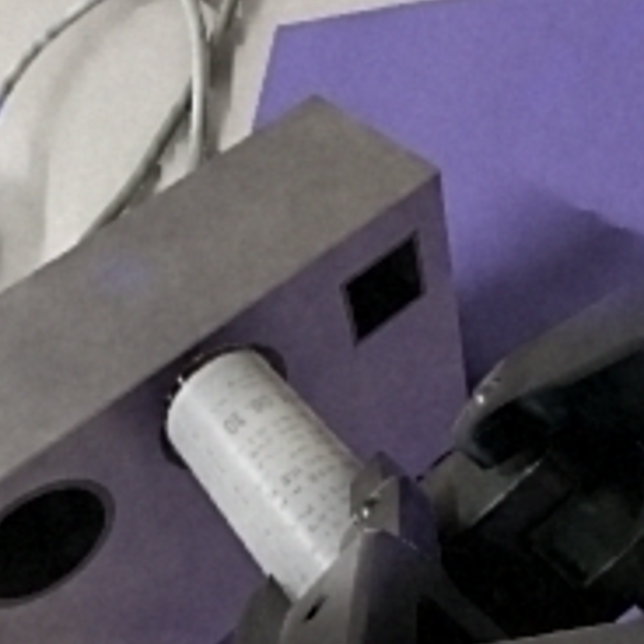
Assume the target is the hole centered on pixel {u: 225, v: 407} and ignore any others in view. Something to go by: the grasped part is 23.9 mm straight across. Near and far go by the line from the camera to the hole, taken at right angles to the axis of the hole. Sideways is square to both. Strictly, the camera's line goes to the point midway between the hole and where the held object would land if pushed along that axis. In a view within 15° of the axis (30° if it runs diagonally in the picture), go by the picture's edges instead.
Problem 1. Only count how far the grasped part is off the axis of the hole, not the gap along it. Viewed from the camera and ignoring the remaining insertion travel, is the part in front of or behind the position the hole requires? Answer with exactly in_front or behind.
in_front
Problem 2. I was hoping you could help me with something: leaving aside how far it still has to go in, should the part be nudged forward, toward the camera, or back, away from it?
back
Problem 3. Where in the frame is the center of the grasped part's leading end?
(209, 389)
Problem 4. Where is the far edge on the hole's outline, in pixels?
(248, 436)
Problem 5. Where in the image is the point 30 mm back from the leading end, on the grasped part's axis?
(301, 501)
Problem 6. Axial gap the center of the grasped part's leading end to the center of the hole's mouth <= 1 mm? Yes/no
no
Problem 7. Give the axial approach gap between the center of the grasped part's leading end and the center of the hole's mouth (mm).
5.5 mm
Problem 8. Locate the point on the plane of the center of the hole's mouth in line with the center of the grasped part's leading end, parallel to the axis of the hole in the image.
(195, 372)
